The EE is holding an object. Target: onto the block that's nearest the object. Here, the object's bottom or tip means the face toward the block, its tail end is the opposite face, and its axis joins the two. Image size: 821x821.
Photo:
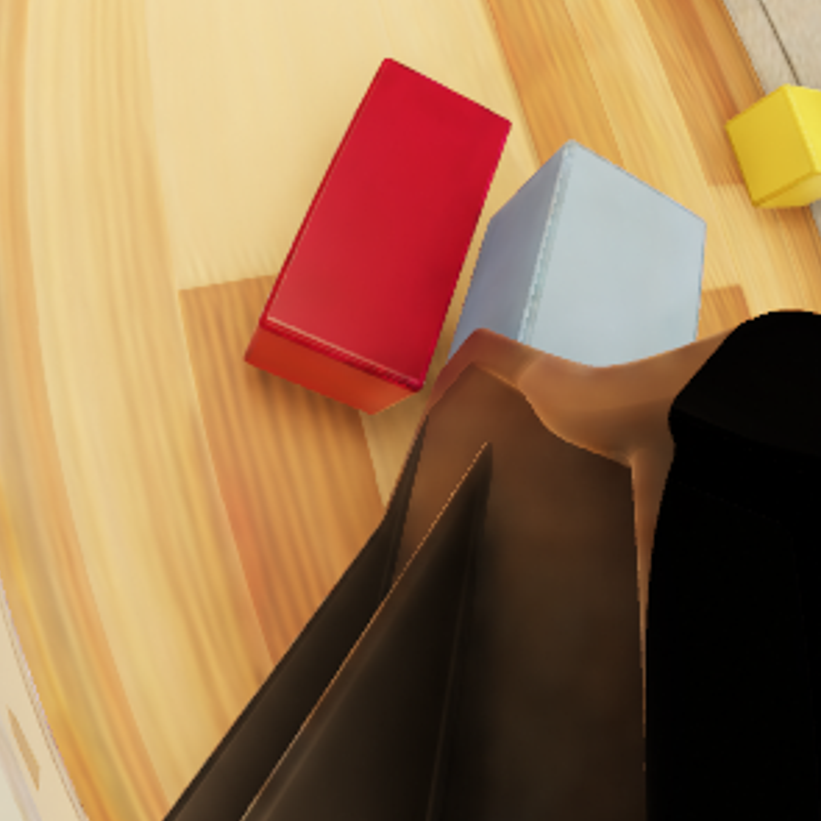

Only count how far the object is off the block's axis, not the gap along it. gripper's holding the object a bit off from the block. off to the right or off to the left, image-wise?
to the right
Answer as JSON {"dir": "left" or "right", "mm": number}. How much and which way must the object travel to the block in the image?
{"dir": "left", "mm": 19.6}
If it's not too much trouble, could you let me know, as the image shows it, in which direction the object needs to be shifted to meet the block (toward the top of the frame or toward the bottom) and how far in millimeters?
Toward the top of the frame, 33.6 mm
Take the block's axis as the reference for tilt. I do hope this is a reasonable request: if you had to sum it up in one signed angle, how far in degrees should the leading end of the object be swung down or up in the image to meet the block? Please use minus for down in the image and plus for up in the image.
+5°
